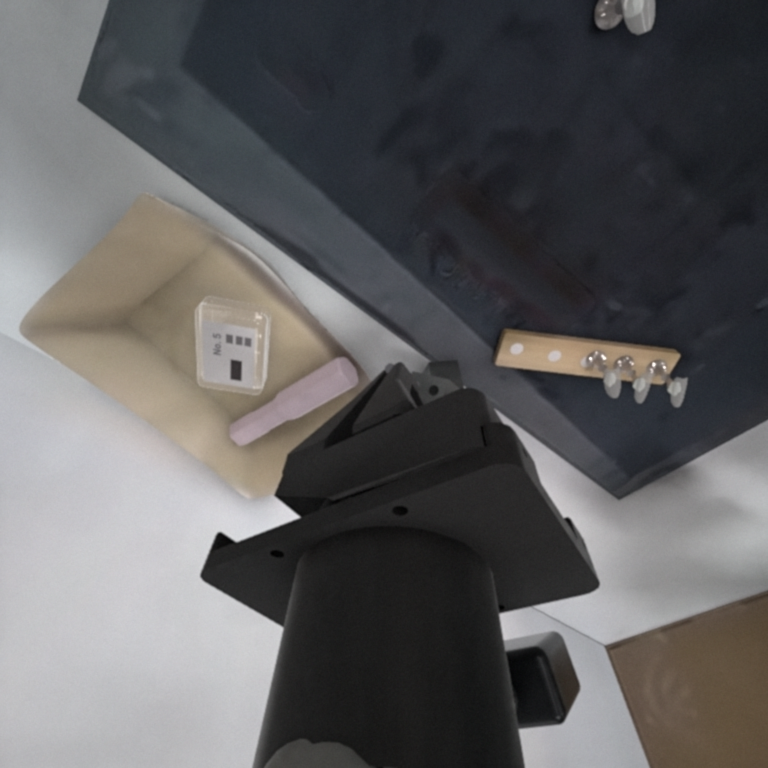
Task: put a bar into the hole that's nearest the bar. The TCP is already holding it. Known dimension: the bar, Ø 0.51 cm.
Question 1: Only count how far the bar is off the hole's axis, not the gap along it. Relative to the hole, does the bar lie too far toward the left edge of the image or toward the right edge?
It lies too far toward the left edge.
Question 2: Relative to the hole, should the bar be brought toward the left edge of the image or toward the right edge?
It should be brought toward the right edge.
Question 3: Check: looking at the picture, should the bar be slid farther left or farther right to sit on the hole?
Farther right
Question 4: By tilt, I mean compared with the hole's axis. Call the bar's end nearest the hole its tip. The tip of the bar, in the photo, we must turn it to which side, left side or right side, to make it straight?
left
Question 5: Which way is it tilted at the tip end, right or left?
right
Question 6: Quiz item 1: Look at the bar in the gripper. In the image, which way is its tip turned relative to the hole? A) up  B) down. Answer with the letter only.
B
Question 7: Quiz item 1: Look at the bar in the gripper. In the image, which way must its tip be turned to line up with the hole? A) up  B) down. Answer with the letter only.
A
